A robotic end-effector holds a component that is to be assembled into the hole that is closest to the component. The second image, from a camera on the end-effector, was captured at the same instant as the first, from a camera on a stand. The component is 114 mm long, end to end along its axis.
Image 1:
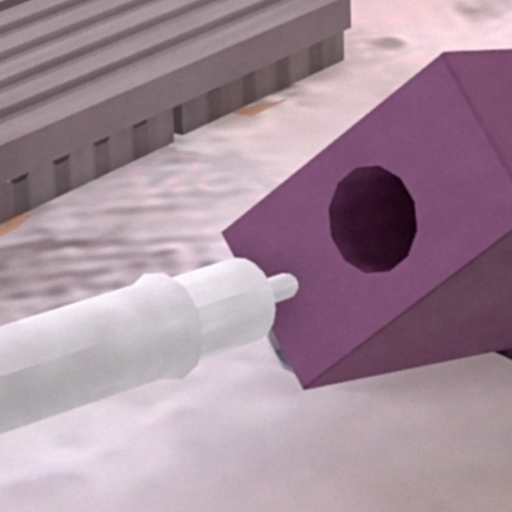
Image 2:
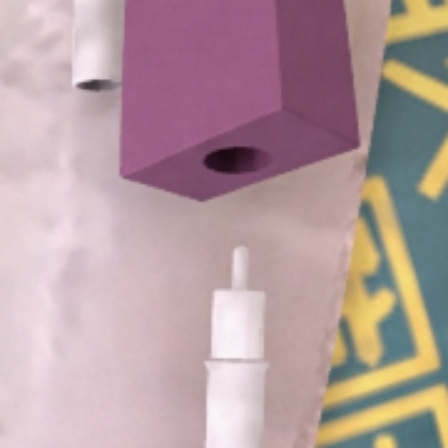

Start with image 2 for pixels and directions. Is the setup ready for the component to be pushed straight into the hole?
No. Tilt the component's rear end 4° right and 8° towards the camera, pivoting on its leading end. Shift the component 6 mm towards the camera. Then push it straight in.
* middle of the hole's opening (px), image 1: (372, 219)
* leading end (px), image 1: (293, 283)
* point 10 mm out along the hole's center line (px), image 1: (322, 225)
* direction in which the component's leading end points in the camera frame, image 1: [0.65, -0.12, 0.75]
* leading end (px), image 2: (241, 246)
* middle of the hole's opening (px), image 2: (237, 160)
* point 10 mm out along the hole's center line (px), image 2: (239, 212)
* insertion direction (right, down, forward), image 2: [-0.04, -0.98, 0.17]
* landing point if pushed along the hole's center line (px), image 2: (238, 173)
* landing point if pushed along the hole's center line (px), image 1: (367, 272)

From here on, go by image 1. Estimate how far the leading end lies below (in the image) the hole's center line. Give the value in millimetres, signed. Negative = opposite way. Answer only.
6

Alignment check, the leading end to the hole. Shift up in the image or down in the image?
up

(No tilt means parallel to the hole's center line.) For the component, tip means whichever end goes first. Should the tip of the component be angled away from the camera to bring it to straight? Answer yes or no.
yes

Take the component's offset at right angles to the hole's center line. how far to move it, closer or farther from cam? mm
closer, 2 mm

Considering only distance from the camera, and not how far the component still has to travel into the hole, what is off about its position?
It is too far from the camera
